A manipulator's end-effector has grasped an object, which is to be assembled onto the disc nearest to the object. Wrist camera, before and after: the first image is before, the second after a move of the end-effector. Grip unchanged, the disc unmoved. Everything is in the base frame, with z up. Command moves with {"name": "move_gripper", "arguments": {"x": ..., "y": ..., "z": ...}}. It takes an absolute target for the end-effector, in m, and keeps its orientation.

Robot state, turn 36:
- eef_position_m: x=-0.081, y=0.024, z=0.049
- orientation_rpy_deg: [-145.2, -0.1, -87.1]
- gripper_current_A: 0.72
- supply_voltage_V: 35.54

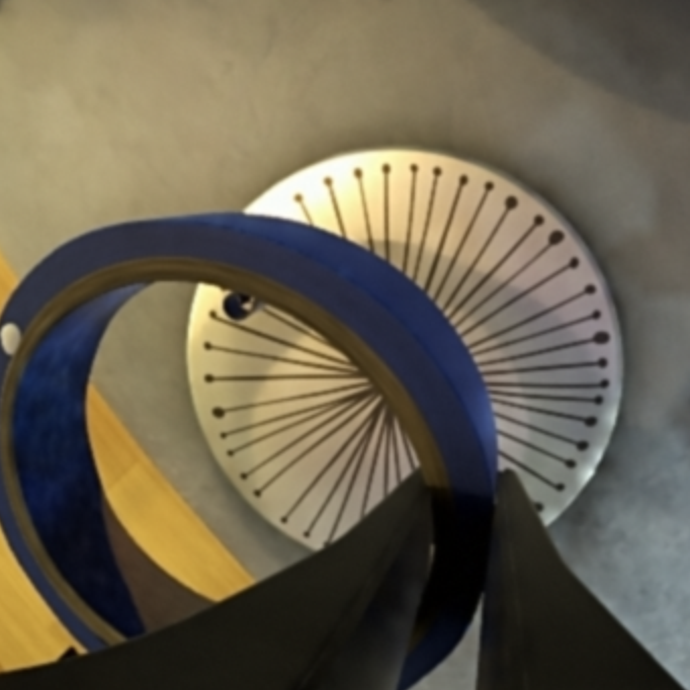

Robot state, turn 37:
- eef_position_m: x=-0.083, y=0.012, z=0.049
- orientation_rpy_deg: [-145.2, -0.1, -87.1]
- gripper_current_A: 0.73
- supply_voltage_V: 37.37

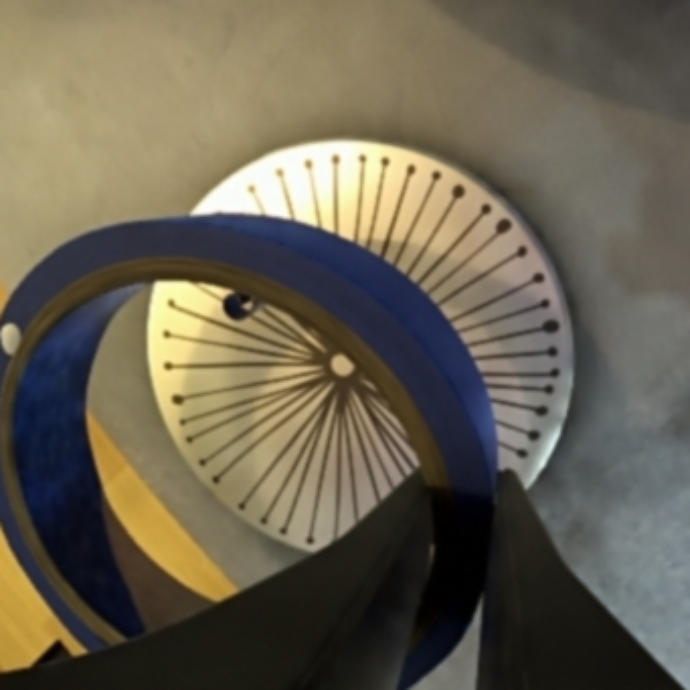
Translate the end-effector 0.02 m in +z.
{"name": "move_gripper", "arguments": {"x": -0.083, "y": 0.012, "z": 0.069}}
